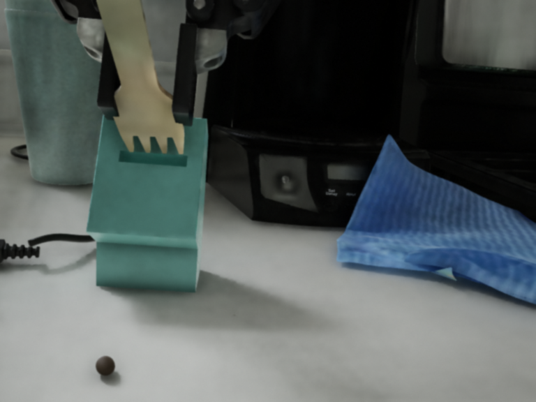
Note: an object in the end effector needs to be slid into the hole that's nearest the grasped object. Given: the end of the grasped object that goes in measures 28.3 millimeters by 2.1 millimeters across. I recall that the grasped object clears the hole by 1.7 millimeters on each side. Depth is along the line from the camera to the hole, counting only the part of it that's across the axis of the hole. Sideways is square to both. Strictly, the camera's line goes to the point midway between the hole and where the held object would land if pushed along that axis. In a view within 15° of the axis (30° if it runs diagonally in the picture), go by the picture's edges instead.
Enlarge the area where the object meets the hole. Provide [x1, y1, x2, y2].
[50, 0, 240, 190]
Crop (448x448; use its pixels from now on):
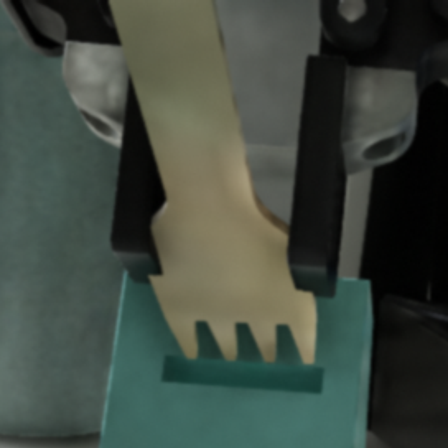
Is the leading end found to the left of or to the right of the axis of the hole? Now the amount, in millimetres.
Right, 3 mm
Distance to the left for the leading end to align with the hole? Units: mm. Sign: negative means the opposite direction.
3
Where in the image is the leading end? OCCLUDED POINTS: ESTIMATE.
(251, 356)
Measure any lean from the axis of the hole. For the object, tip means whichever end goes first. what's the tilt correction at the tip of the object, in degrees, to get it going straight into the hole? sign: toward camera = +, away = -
-11°
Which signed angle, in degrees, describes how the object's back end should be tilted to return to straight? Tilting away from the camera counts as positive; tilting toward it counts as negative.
-11°
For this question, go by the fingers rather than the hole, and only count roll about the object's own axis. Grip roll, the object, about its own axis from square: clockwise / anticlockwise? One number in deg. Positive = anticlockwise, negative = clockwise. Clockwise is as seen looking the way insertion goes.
1
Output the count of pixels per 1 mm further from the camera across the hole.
4.7
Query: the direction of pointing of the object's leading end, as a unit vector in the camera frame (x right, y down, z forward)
[-0.04, 0.44, 0.90]
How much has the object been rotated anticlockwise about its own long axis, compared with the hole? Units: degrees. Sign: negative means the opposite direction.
1
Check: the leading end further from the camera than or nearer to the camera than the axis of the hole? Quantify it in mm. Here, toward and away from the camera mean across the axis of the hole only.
Further, 1 mm
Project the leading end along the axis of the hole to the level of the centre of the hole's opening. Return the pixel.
(253, 365)
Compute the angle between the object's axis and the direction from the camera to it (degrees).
32°
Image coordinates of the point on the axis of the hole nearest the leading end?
(240, 366)
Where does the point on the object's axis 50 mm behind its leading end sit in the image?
(212, 198)
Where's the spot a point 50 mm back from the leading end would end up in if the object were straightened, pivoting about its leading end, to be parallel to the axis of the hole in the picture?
(215, 248)
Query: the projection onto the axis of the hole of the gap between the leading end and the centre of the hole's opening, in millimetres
5 mm
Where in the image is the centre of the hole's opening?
(243, 374)
